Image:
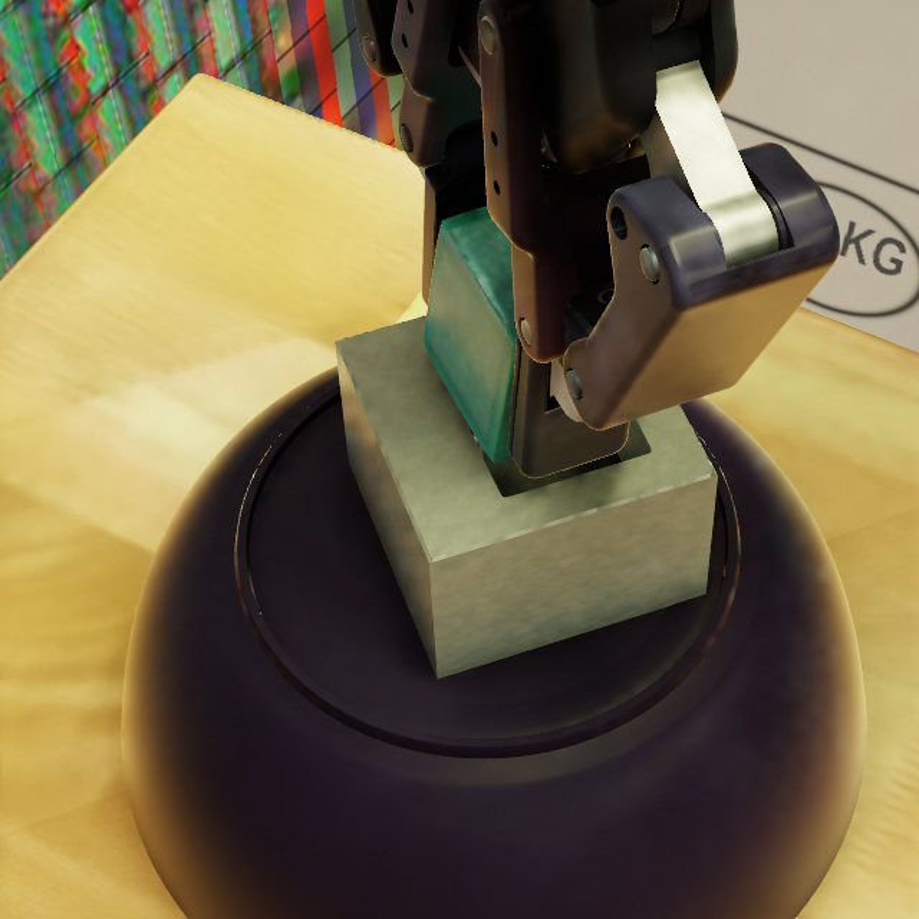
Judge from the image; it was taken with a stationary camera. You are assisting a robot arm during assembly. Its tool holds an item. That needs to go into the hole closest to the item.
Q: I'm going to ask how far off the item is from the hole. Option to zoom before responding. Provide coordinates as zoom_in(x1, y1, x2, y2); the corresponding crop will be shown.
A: zoom_in(280, 90, 810, 620)
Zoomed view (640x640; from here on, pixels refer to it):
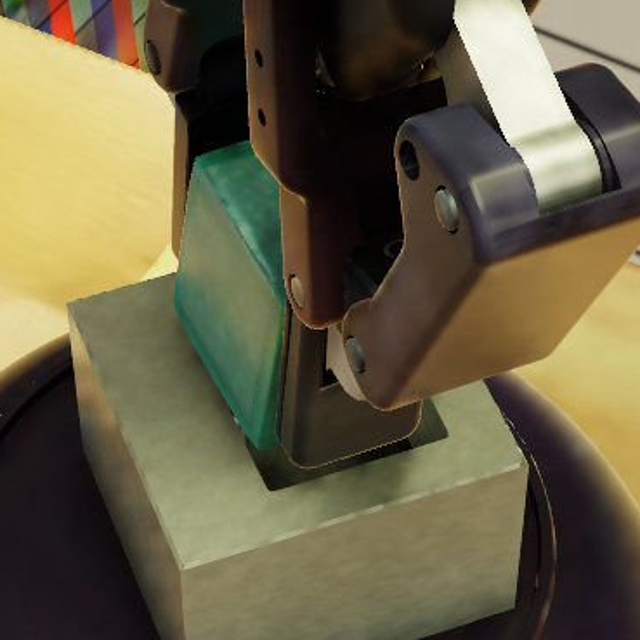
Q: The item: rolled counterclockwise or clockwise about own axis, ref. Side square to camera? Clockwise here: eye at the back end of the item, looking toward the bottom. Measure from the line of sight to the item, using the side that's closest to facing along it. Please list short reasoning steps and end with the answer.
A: Across its bottom, its midline runs from (211, 380) to (351, 338)
Square to the camera, that would run from (204, 348) to (359, 370)
So it's rolled about 32° counterclockwise
So: counterclockwise
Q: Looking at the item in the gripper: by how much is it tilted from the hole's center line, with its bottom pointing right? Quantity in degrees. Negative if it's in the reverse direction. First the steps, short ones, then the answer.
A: Bottom at (282, 359)
10 mm back along its center line: (288, 316)
If it were straight, that would be at (281, 318)
The difference has a component of 6.7 px right
At about 6.37 px/mm, that's 6.7 / 6.37 = 1.1 mm
Its back end leans asin(1.1 / 10) = 6° that way, so its bottom points left
So: -6
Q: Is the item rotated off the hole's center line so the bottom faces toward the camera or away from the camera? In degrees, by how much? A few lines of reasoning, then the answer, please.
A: If it were straight, the item would be seen about 40° from end-on
It's seen about 43° from end-on
Its back end leans 43 - 40 = 3° away from the camera, so its bottom points toward the camera
So: 3° toward
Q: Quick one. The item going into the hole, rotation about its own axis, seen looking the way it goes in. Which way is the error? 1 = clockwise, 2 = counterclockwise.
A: 2
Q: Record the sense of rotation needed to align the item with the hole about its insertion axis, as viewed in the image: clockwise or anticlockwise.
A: clockwise
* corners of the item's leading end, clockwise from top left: (169, 309), (307, 270), (398, 410), (256, 454)
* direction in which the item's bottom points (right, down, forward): [-0.08, 0.65, 0.76]
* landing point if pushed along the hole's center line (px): (282, 375)
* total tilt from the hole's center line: 6°
